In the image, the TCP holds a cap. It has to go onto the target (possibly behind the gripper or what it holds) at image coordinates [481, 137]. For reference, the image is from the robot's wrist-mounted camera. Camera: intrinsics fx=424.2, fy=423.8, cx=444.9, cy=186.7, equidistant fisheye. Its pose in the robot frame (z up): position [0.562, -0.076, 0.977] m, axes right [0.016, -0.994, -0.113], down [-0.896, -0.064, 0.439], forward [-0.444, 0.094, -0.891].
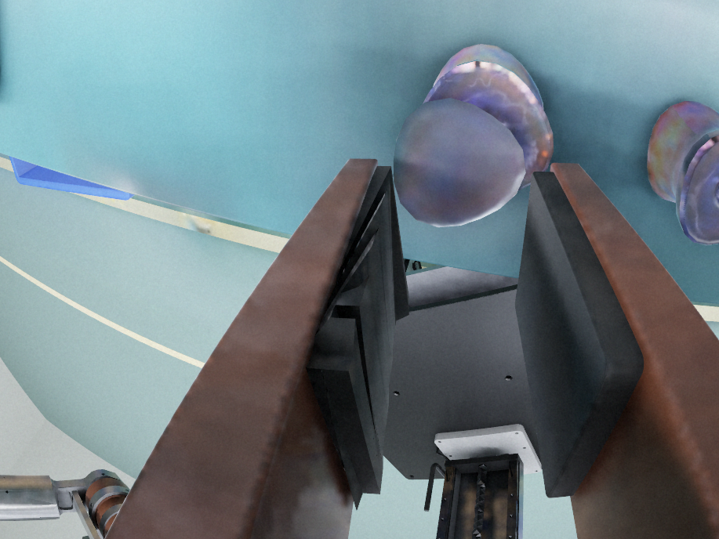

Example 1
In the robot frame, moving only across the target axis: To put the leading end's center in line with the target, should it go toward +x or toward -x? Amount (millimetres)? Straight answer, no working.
+x, 2.8 mm
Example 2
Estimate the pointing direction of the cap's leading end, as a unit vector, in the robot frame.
[-0.12, 0.11, -0.99]
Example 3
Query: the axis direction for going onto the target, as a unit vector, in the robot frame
[0.00, 0.00, -1.00]
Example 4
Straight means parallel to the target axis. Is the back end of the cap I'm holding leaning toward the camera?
Yes.
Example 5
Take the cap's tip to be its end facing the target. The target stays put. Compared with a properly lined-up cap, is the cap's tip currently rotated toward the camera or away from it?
The tip is rotated 8° away from the camera.
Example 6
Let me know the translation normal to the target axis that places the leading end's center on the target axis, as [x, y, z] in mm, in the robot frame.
[2.8, -3.6, 0.0]
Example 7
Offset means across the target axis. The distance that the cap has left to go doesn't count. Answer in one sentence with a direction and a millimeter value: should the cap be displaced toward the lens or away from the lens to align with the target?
It should be displaced 3.2 mm toward the lens.
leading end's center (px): (455, 164)
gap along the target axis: 4.9 mm
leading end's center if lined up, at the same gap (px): (480, 148)
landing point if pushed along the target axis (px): (458, 152)
